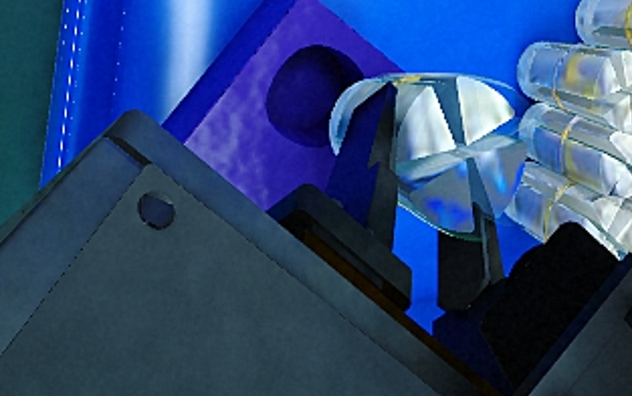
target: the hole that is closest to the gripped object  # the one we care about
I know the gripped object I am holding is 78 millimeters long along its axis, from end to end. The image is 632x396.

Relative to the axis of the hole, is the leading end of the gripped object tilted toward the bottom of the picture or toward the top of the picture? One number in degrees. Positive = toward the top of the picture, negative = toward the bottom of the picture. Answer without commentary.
-8

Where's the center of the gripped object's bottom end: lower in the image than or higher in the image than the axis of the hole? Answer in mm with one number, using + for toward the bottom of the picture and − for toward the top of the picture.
9

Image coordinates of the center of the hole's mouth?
(317, 96)

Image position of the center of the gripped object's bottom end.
(372, 125)

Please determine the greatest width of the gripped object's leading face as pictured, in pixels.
96 px

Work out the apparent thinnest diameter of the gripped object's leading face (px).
85 px

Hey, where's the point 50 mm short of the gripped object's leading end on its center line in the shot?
(433, 142)

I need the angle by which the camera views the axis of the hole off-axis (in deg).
21°

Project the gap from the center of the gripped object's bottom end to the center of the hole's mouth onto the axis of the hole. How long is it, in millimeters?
19 mm

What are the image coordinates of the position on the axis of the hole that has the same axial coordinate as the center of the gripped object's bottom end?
(332, 106)

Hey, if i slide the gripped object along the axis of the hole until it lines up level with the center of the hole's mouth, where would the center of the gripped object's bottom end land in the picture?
(355, 114)
